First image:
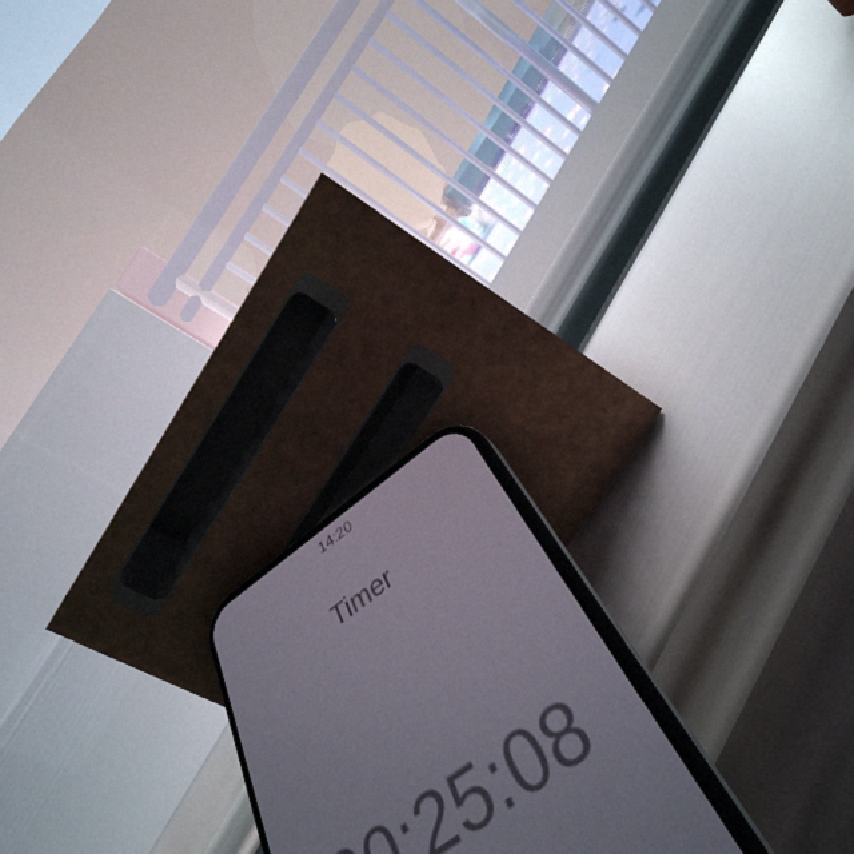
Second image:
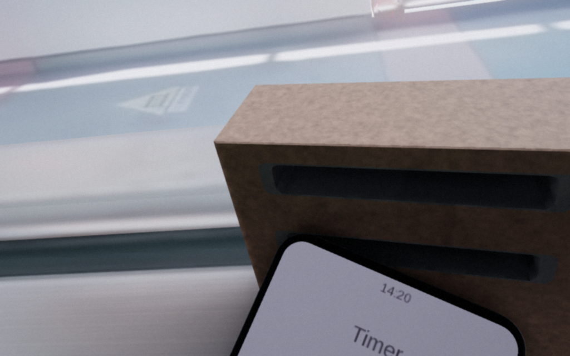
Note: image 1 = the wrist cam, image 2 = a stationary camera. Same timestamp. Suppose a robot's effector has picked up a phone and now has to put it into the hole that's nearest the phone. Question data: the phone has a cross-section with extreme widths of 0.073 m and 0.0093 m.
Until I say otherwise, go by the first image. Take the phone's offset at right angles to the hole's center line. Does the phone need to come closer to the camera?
No.

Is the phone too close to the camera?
Yes.

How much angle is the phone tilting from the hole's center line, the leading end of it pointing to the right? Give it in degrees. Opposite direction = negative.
-12

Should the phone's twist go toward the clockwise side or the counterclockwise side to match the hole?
counterclockwise

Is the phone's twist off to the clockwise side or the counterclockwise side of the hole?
clockwise

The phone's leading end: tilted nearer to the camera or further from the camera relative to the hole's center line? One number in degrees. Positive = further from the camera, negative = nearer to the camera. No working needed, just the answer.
-33

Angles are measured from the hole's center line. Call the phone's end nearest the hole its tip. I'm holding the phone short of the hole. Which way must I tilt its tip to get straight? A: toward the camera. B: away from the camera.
B

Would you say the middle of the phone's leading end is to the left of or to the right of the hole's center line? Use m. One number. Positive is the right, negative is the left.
0.0000

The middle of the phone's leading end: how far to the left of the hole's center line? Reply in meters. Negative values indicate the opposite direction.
0.0000
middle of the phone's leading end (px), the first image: x=337, y=520
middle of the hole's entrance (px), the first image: x=336, y=511
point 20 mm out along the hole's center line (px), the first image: x=342, y=546
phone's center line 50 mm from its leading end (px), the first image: x=437, y=743
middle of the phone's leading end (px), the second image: x=402, y=273
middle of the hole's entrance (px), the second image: x=402, y=255
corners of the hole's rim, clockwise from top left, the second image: x=286, y=232, x=542, y=255, x=535, y=281, x=291, y=254
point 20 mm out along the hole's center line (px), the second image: x=395, y=308
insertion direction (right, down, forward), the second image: [0.29, -0.61, 0.74]
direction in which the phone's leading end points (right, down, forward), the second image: [0.41, -0.89, 0.21]
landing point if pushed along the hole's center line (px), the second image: x=404, y=254
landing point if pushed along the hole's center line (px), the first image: x=335, y=508

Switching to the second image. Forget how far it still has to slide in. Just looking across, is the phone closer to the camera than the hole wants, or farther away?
closer
